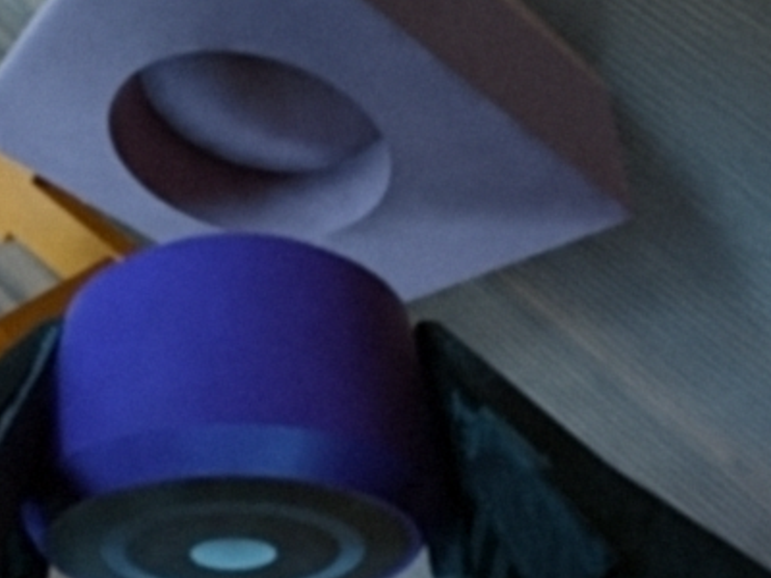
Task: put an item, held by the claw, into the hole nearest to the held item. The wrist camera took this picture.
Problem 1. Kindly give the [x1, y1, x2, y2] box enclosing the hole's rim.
[107, 50, 390, 237]

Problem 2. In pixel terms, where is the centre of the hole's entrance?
(245, 157)

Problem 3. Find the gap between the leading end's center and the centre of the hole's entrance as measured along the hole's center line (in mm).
29 mm

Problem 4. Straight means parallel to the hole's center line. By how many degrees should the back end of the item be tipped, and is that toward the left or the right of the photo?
9.9°, toward the left.

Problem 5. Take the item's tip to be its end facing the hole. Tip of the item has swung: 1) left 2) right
1

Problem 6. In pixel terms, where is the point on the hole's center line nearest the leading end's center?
(202, 318)

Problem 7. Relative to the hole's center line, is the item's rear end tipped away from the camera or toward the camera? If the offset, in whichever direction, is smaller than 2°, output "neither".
toward

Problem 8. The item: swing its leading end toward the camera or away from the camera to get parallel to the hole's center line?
toward

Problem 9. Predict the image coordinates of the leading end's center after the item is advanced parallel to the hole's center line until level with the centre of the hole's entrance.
(277, 162)

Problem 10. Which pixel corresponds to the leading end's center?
(239, 325)

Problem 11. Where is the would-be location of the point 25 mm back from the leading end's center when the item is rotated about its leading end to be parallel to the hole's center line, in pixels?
(191, 536)
